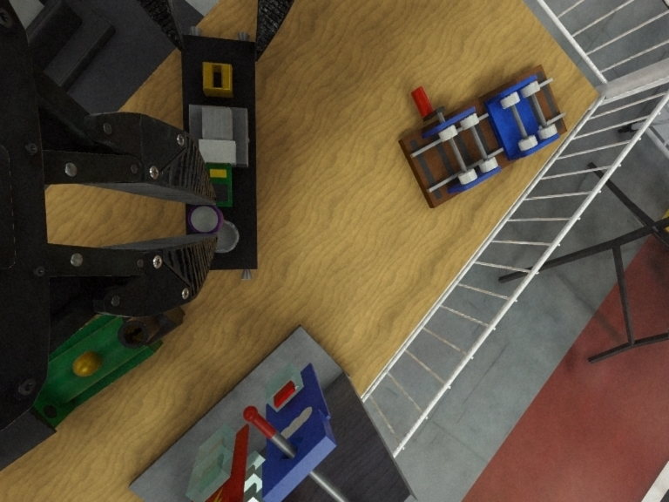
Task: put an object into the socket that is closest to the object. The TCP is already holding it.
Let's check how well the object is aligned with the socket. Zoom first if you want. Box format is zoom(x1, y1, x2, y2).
zoom(160, 180, 270, 290)
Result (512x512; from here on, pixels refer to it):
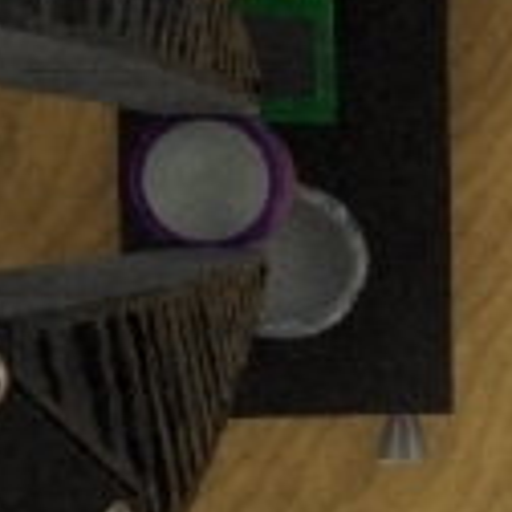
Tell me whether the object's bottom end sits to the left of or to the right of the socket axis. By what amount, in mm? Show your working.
Leading end at [223, 181], socket at [283, 260]
Gap along the axis ≈ 30.8 mm
Pushed straight in, it lands at [256, 184]
Its miss has a component of 25.4 px to the left
Scale that way ≈ 7.13 px/mm
Offset = 25.4 / 7.13 = 3.6 mm
Answer: Left, 3.6 mm
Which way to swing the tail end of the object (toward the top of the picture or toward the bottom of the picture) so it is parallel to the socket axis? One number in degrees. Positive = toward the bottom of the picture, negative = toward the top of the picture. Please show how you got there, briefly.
Leading end at [223, 181]
10 mm back along its center line: [206, 180]
If it were straight, that would be at [209, 180]
The difference has a component of 0.2 px toward the bottom of the picture
At about 8.27 px/mm, that's 0.2 / 8.27 = 0.0 mm
Its tail end leans asin(0.0 / 10) = 0° that way
Answer: 0
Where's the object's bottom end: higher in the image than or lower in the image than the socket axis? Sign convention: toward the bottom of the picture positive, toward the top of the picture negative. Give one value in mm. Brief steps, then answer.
Leading end at [223, 181], socket at [283, 260]
Gap along the axis ≈ 30.8 mm
Pushed straight in, it lands at [256, 184]
Its miss has a component of 76.1 px toward the top of the picture
Scale that way ≈ 6.83 px/mm
Offset = 76.1 / 6.83 = 11.1 mm
Answer: -11.1
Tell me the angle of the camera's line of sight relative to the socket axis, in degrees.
7 degrees
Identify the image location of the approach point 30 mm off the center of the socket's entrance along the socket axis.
[255, 268]
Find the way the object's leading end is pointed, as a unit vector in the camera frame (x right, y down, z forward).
[-0.16, -0.08, 0.98]
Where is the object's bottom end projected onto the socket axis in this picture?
[254, 268]
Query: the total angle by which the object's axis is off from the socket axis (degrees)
2 degrees
